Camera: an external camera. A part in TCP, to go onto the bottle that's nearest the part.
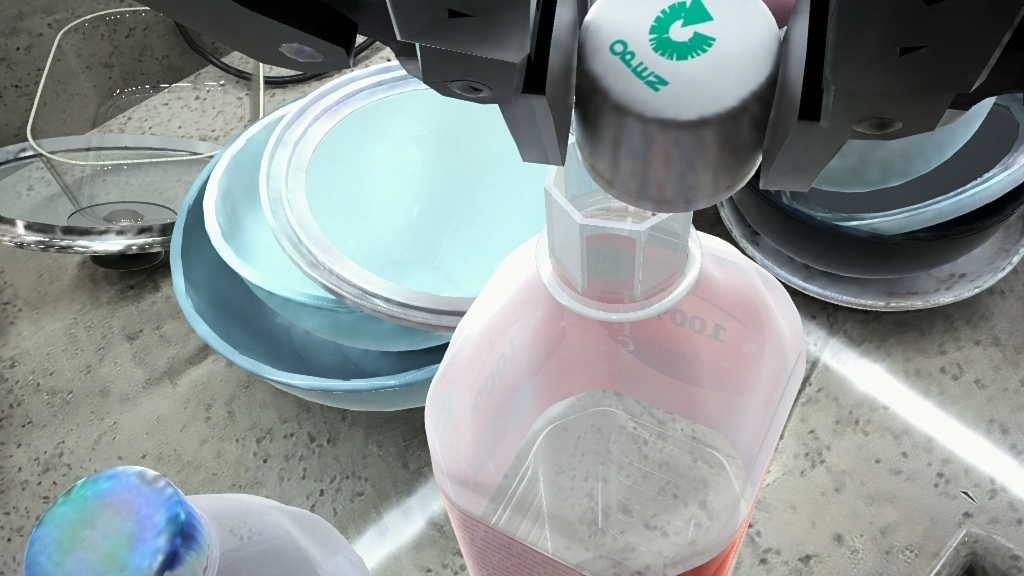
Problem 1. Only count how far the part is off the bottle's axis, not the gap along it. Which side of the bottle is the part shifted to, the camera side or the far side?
The far side, 4 mm.
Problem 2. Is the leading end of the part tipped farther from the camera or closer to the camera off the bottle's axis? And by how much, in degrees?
farther, 13.5 deg
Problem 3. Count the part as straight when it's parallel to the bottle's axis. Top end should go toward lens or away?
away
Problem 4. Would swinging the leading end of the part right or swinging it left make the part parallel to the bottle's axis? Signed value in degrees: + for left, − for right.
-1.3
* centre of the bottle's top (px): [622, 172]
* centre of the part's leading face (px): [669, 130]
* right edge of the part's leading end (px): [768, 134]
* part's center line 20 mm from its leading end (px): [679, 54]
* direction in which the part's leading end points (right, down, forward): [0.09, 0.41, 0.91]
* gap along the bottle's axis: 7 mm
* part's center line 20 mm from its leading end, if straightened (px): [677, 32]
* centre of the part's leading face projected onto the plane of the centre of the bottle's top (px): [666, 158]
